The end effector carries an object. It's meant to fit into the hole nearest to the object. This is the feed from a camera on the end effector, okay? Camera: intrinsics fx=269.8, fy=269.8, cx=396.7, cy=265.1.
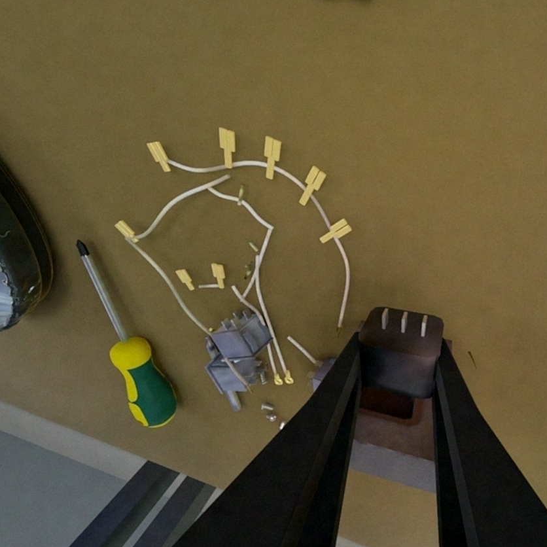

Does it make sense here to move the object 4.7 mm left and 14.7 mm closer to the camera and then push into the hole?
Not yet. That move goes the wrong way. Tilt the object's back end 6 deg right, pivoting on its leading end. Roll it 3 deg counterclockwise, as seen from its back end. Move the object 4.7 mm left and 14.7 mm farther from the camera. Then slide it straight in.
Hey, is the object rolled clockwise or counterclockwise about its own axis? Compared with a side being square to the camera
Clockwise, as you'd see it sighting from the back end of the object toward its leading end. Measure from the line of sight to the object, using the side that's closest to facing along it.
clockwise
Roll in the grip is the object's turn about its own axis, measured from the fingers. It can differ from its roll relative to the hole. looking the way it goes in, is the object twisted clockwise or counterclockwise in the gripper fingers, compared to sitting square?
clockwise
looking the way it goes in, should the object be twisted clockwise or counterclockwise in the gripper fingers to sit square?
counterclockwise
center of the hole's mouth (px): [386, 391]
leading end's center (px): [400, 369]
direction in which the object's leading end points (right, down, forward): [-0.02, 0.87, 0.50]
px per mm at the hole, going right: 2.0
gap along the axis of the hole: 36.1 mm
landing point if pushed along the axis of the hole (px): [391, 421]
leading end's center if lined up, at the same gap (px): [394, 340]
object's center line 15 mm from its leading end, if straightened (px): [405, 342]
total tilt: 6 deg
